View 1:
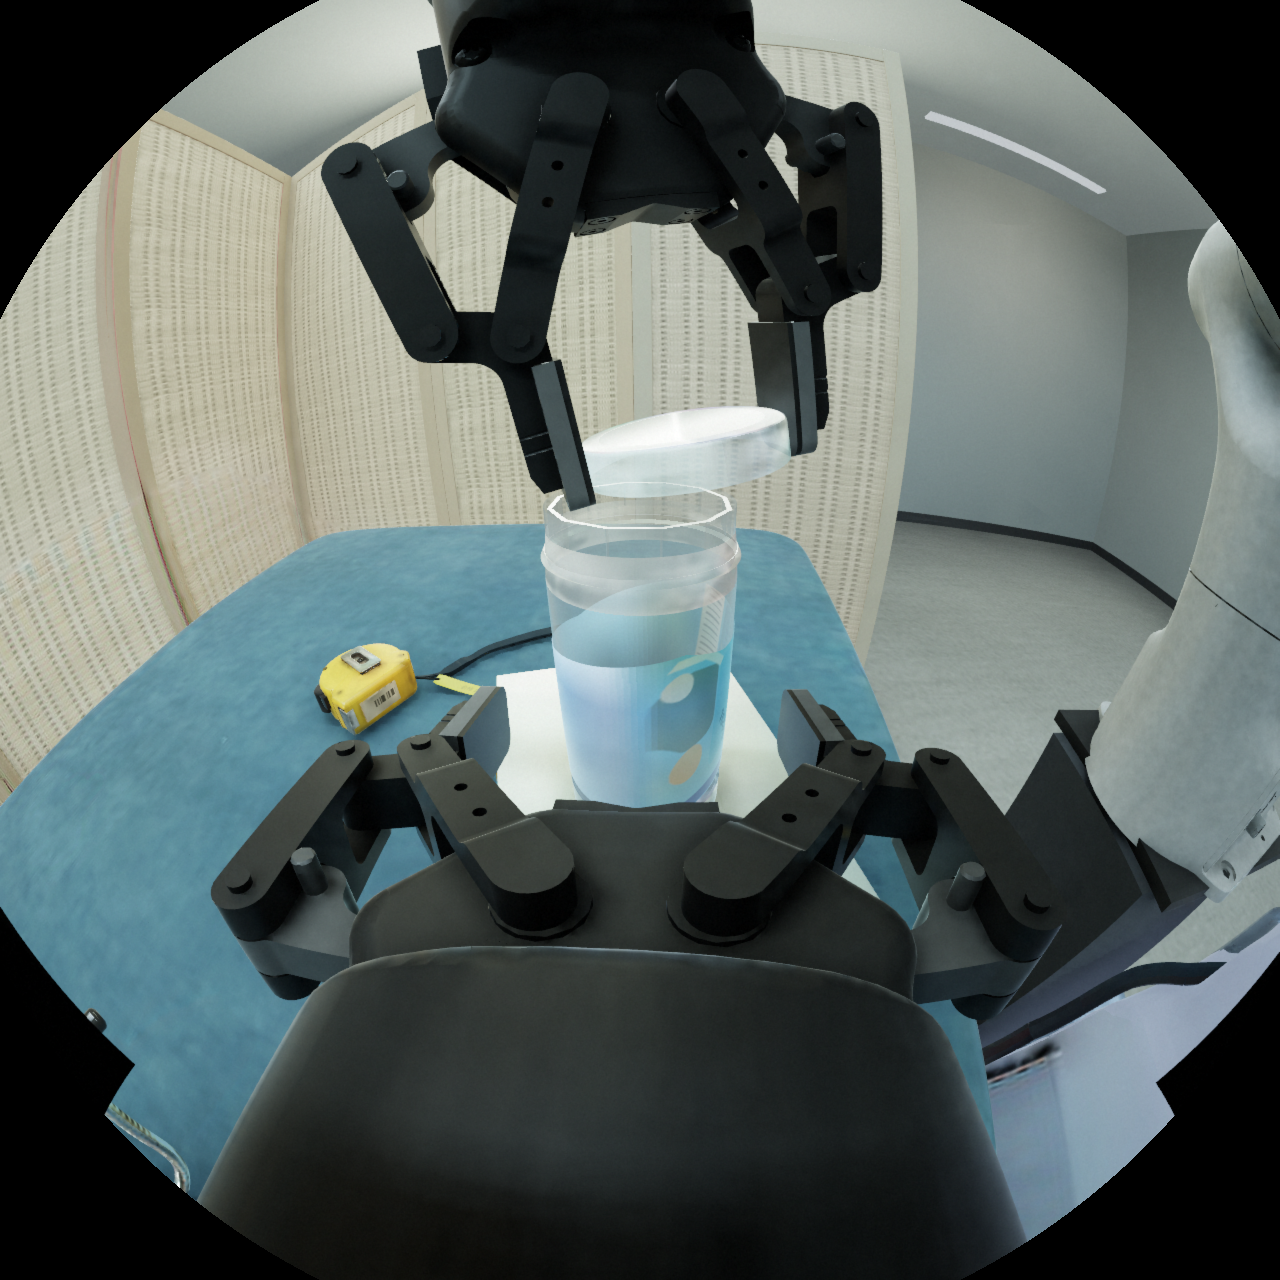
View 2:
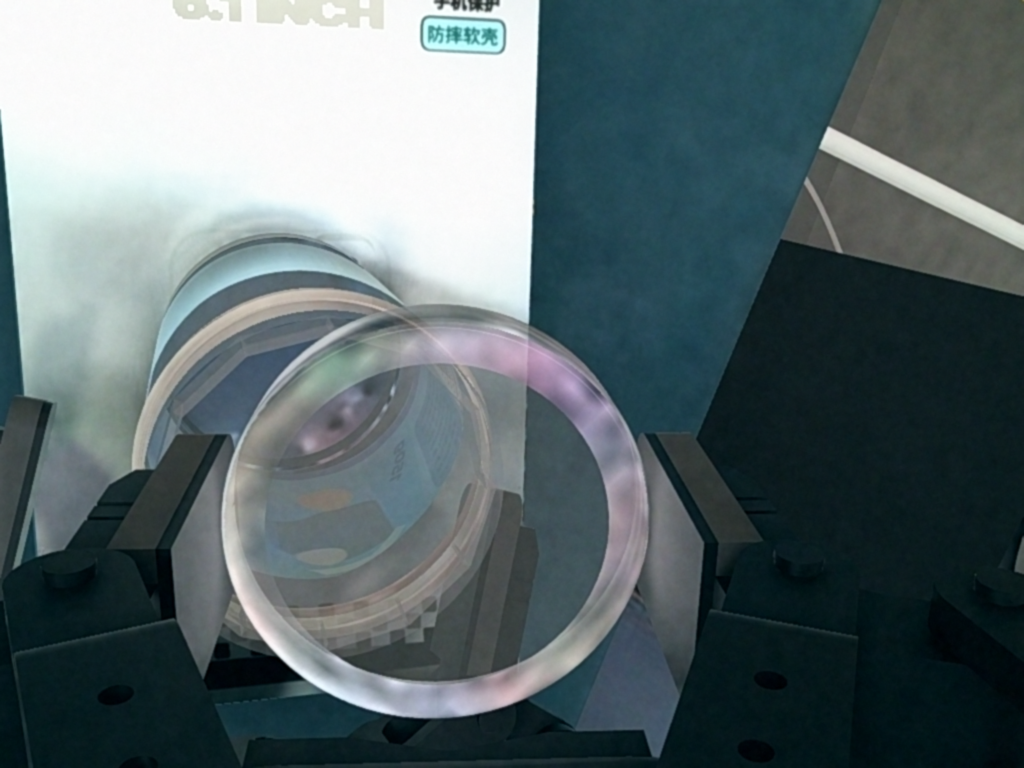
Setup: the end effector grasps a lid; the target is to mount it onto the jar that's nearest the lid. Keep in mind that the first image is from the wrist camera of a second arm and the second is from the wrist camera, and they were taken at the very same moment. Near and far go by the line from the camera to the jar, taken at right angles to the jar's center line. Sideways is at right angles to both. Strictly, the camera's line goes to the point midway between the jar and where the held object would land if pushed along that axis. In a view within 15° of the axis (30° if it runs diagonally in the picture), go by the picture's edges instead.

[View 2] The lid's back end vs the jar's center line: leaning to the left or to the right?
Left
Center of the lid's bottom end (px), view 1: (688, 462)
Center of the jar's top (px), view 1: (639, 500)
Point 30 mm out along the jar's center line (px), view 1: (637, 389)
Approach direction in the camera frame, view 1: [0.01, 0.86, 0.51]
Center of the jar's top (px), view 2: (328, 490)
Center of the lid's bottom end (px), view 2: (438, 501)
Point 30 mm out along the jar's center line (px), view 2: (357, 574)
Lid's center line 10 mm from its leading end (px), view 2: (439, 528)
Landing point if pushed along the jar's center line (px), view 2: (424, 478)
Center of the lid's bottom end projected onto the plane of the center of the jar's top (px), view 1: (687, 497)
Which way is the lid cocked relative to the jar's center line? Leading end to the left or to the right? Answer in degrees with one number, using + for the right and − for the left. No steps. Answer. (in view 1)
+10
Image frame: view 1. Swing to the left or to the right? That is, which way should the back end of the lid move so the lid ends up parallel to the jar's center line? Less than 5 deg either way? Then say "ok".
Right
